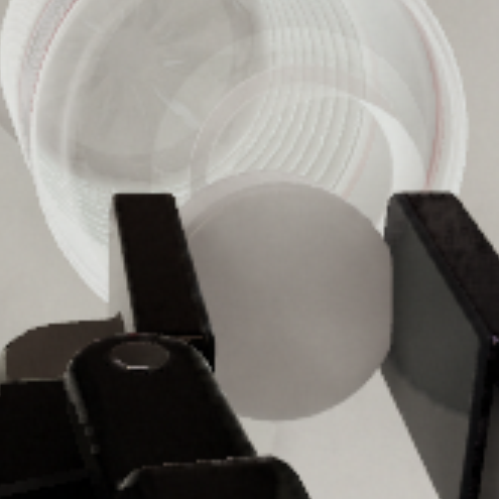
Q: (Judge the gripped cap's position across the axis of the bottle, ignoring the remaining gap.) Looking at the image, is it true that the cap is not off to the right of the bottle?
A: Yes
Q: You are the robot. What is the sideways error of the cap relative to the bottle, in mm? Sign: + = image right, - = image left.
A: -8 mm
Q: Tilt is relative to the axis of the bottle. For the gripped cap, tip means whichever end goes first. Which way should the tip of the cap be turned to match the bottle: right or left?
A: Left
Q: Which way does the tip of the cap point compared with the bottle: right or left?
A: Right
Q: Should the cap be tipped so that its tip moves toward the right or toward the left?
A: Its tip should move toward the left.
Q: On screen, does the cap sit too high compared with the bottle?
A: No
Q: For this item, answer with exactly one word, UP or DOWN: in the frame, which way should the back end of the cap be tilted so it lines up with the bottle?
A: DOWN
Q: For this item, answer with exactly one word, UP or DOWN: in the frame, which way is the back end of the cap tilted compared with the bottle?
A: UP
